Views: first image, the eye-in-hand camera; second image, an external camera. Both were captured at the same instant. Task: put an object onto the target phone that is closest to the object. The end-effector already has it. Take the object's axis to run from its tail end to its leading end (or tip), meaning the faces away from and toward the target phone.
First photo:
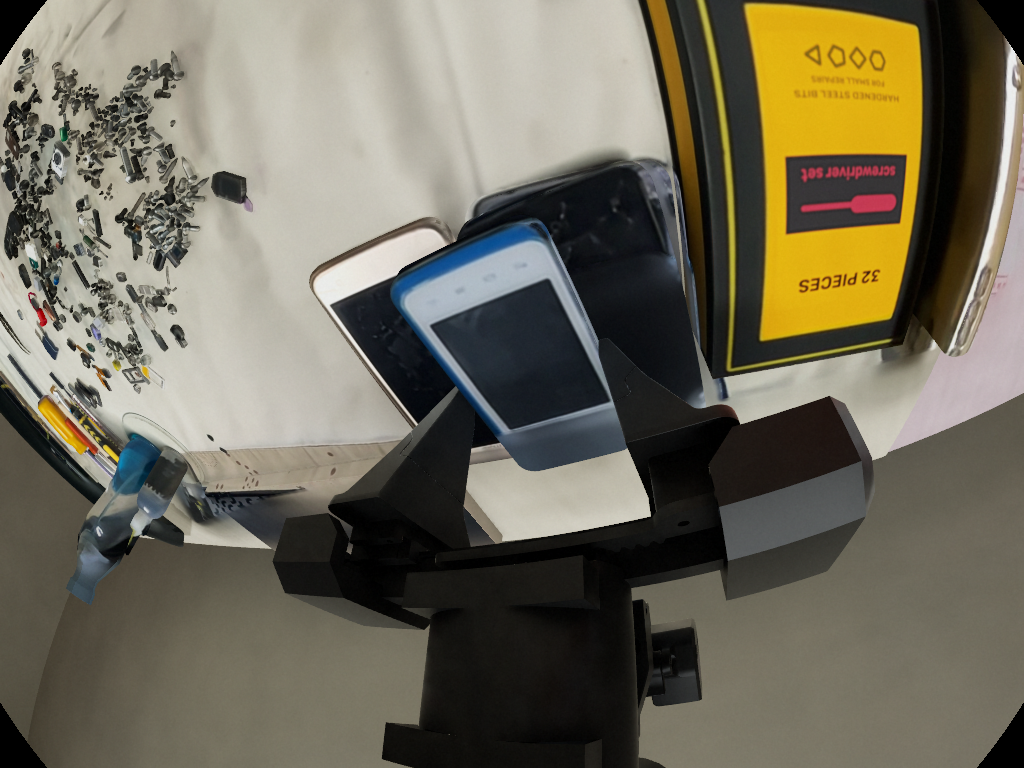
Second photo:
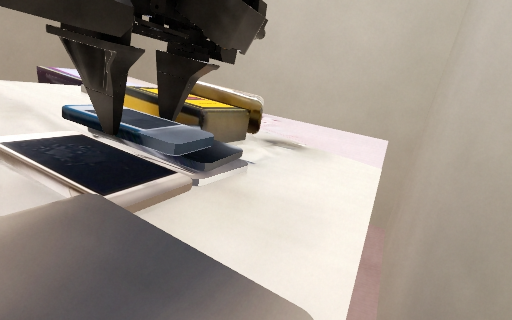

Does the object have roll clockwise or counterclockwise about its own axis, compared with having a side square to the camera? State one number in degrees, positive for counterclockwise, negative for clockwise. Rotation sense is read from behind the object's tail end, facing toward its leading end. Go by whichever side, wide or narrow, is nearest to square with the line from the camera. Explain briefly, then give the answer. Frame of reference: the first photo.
Across its leading end, its midline runs from (468, 383) to (599, 340)
Square to the camera, that would run from (458, 359) to (601, 366)
So it's rolled about 26° counterclockwise
Answer: 26

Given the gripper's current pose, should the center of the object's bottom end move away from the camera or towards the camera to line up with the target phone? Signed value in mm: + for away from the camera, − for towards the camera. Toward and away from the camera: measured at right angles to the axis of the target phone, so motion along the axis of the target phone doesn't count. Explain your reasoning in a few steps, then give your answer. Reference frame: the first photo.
The first photo: leading end at (530, 362), target phone at (605, 342)
The second photo: leading end at (138, 131), target phone at (167, 135)
Let g be the gap along the axis, d the offset away from the first photo's camera, and s the offset to the right in the first photo
s ≈ -32.7 mm
In the first photo it looks 3.0 mm out along the axis: 0.62 g + 0.78 d + 0.12 s = 3.0
In the second photo it looks 0.6 mm out along the axis: 0.97 g - 0.21 d + 0.14 s = 0.6
Solving: g = 6.2 mm, d = 4.0 mm
Answer: -4.0

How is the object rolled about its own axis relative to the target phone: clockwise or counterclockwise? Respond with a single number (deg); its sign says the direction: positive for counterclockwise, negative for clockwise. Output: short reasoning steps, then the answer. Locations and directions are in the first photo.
Across its leading end, its midline runs from (468, 383) to (599, 340)
Matched to the target phone, that would run from (467, 382) to (599, 341)
So it's rolled about 1° counterclockwise
Answer: 1

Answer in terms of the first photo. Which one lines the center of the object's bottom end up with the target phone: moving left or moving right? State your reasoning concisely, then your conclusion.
Leading end at (530, 362), target phone at (605, 342)
Gap along the axis ≈ 6.1 mm
Pushed straight on, it lands at (530, 353)
Its miss has a component of 75.7 px left
Scale that way ≈ 2.31 px/mm
Offset = 75.7 / 2.31 = 32.8 mm
Answer: Right

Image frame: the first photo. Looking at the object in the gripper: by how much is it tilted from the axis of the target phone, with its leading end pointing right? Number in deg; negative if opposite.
0

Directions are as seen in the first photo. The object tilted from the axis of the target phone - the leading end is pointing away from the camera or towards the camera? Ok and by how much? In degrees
0°

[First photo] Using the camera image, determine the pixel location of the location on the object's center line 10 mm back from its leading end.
(529, 378)

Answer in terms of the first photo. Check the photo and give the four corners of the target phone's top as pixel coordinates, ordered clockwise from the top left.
(446, 235), (646, 157), (709, 421), (575, 455)

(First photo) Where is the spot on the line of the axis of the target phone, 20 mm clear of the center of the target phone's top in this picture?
(610, 374)

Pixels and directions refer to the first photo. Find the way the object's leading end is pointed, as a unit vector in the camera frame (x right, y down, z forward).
[0.06, -0.69, 0.72]

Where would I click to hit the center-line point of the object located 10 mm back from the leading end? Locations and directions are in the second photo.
(139, 120)

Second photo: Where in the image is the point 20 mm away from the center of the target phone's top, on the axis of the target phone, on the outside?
(170, 116)

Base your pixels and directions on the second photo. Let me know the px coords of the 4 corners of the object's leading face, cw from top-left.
(56, 116), (114, 113), (216, 145), (174, 158)

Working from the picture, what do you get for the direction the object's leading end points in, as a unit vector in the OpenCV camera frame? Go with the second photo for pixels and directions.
[-0.20, 0.94, 0.28]

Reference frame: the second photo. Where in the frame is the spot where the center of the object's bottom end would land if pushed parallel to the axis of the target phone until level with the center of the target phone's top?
(138, 138)

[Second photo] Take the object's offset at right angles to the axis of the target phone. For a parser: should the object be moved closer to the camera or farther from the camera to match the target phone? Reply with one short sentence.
It should be moved farther from the camera.

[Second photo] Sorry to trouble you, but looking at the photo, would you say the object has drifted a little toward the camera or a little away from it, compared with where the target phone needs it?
toward
